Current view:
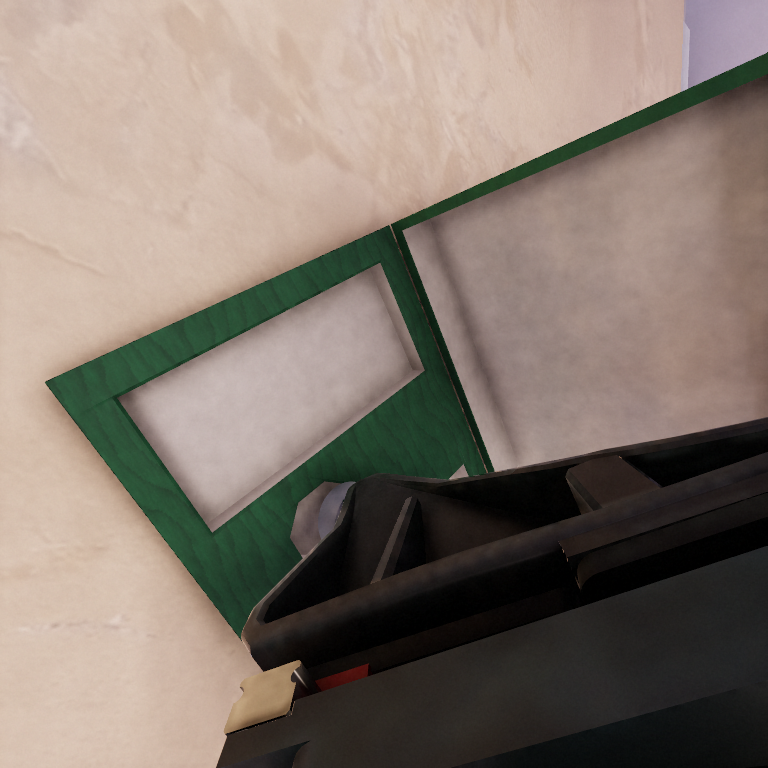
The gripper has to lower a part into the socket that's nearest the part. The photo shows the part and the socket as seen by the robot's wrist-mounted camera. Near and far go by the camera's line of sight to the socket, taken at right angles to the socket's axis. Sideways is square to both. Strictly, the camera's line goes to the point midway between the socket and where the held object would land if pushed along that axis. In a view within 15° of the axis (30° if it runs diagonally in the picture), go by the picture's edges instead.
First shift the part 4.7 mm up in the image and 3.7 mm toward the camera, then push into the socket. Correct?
Not yet. That move goes the wrong way. Swing the part's back end 6.7° down in the image, pivoting on its leading end. Shift the part 4.7 mm down in the image and 3.7 mm toward the camera. Then push it straight in.
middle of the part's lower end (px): (347, 517)
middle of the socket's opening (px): (330, 523)
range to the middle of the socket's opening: 16.2 cm
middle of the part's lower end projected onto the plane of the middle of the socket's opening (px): (343, 515)
